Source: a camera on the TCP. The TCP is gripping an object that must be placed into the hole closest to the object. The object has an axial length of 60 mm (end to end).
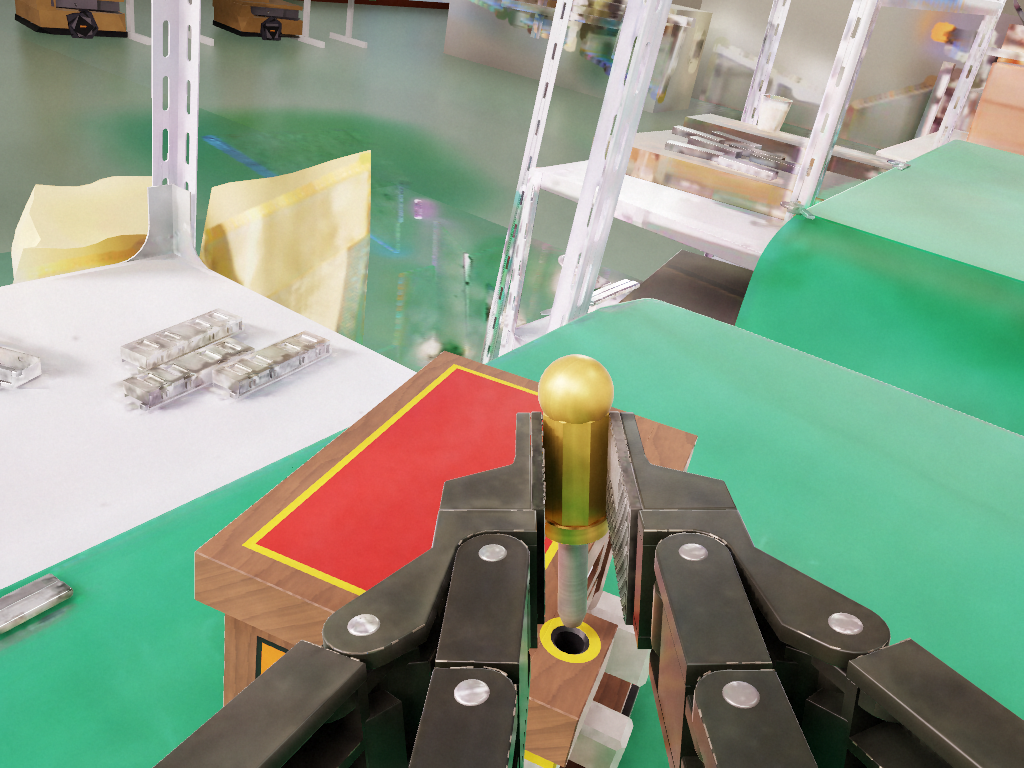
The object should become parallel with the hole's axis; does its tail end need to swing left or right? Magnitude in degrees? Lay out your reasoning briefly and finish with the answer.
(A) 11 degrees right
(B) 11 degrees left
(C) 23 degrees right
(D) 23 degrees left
Leading end at [572, 622]
50 mm back along its center line: [575, 407]
If it were straight, that would be at [626, 418]
The difference has a component of 52.4 px left
At about 5.47 px/mm, that's 52.4 / 5.47 = 9.6 mm
Its tail end leans asin(9.6 / 50) = 11° that way, so its leading end points right
Answer: A
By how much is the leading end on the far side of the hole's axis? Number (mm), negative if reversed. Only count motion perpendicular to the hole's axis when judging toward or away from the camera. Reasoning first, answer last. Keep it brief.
Leading end at [572, 622], hole at [570, 639]
Gap along the axis ≈ 3.0 mm
Pushed straight in, it lands at [569, 633]
Its miss has a component of 5.6 px farther from the camera
Scale that way ≈ 3.33 px/mm
Offset = 5.6 / 3.33 = 1.7 mm
Answer: 1.7
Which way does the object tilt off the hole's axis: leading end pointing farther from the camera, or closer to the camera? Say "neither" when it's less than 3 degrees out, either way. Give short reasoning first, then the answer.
If it were straight, the object would be seen about 48° from end-on
It's seen about 50° from end-on
Its tail end leans 50 - 48 = 2° farther from the camera, so its leading end points closer to the camera
Answer: neither
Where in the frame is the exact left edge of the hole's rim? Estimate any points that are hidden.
[553, 634]
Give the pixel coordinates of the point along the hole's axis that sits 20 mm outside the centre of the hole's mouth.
[590, 565]
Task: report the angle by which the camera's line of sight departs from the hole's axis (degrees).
47 degrees
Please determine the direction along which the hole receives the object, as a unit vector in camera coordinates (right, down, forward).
[-0.17, 0.87, 0.46]
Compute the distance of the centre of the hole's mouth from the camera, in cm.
18.8 cm
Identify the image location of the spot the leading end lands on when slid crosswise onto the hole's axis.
[573, 628]
